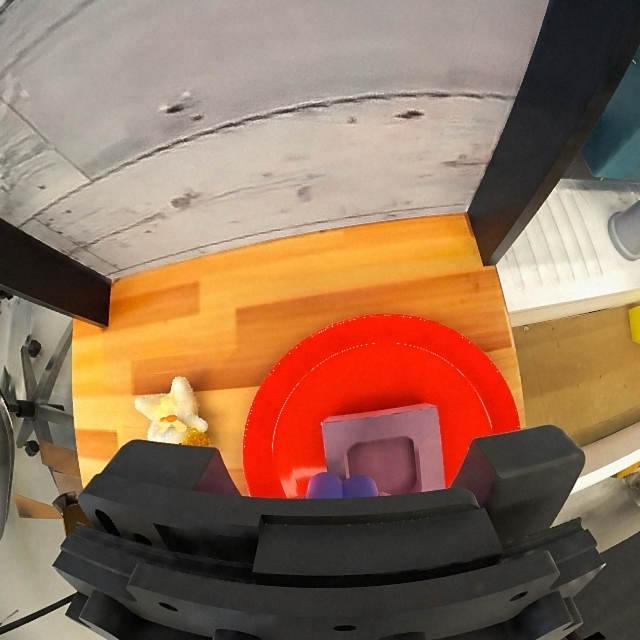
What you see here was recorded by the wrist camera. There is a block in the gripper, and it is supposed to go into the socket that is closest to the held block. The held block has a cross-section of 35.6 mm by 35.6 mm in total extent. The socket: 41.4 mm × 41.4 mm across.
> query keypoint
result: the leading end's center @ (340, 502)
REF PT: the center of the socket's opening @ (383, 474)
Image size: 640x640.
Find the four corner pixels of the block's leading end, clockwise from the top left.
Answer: (310, 470), (378, 475), (369, 531), (304, 526)

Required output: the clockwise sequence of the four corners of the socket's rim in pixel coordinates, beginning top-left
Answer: (342, 443), (416, 433), (423, 502), (350, 511)

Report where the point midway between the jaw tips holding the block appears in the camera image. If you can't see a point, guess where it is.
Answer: (339, 500)

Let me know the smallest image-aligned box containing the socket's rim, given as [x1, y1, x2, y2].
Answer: [342, 433, 423, 511]

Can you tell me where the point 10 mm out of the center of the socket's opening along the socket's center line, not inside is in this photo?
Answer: (384, 479)

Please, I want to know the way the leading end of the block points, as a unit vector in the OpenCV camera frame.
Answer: [0.05, 0.11, 0.99]

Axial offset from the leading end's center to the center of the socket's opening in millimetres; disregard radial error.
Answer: 10 mm

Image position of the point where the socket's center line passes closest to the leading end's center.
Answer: (384, 479)

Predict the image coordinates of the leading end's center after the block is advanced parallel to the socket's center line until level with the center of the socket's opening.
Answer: (342, 496)

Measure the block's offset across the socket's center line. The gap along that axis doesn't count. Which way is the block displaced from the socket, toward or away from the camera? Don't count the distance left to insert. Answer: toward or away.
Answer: away

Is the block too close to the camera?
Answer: No.

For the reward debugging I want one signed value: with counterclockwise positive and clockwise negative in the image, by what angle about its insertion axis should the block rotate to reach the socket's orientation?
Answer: 12.5°

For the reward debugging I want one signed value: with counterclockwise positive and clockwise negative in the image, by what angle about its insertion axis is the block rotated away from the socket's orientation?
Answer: -12.5°

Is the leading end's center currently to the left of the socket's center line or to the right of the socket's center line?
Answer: left

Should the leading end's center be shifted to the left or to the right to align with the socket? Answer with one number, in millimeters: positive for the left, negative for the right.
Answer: -23

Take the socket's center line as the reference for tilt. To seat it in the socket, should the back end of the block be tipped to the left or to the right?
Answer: left

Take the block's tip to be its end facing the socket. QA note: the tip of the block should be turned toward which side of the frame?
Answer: Right

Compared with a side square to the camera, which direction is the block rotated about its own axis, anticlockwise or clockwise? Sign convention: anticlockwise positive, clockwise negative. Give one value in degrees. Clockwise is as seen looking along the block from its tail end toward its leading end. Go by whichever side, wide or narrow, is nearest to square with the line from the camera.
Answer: -7.8
